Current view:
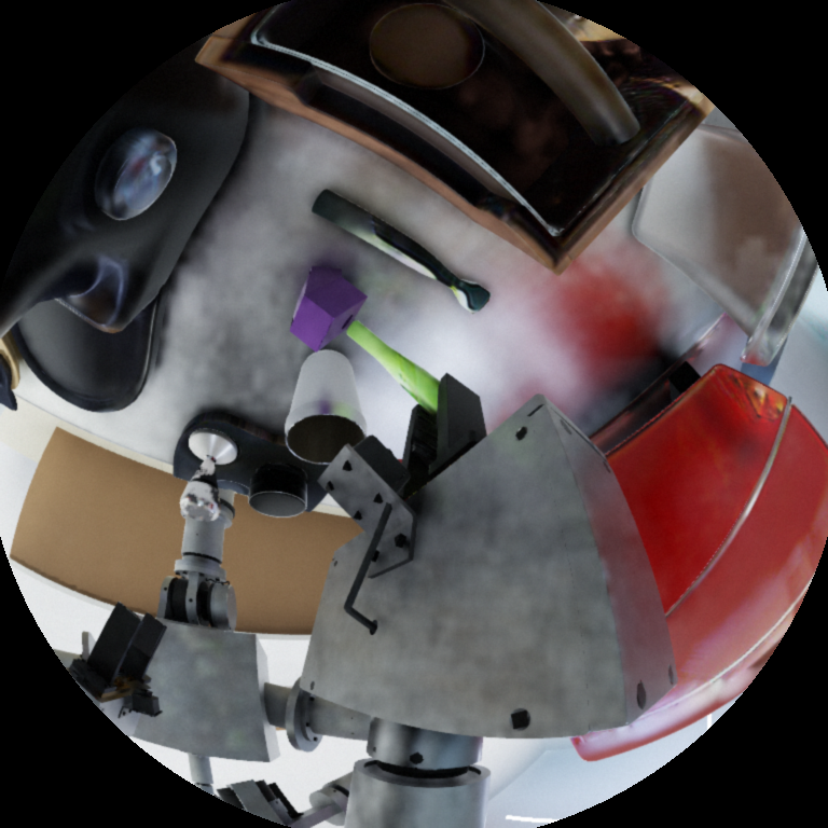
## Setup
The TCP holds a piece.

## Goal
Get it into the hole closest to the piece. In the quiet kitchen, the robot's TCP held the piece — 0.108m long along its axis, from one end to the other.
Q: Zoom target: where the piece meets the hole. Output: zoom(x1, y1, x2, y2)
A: zoom(300, 270, 410, 380)
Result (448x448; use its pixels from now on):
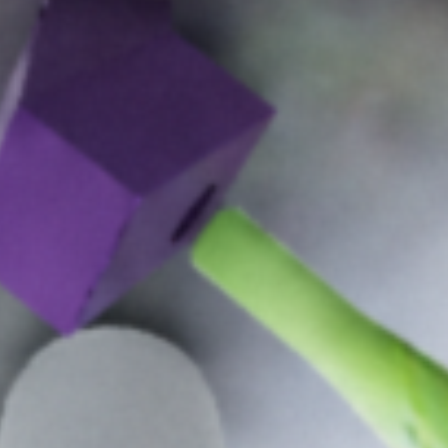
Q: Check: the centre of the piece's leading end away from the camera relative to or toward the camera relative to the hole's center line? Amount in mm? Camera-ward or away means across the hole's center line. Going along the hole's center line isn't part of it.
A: Unclear from this view: somewhere between 3.0 mm toward and 12.0 mm away. A closer look or another angle would help.
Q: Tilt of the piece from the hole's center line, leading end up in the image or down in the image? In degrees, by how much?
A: 2° up
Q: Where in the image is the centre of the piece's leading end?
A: (205, 227)
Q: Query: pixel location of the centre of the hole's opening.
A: (193, 214)
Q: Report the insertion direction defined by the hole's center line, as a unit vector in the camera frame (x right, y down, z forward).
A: [-0.77, -0.61, -0.16]
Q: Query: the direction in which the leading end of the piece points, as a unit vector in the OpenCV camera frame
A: [-0.76, -0.64, -0.16]
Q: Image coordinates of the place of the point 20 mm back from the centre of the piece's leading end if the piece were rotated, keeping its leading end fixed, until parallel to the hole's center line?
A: (302, 304)
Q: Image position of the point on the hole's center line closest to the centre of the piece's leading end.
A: (204, 222)
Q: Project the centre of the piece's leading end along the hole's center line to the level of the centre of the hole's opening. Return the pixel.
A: (194, 219)
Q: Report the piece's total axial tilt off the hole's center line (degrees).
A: 2
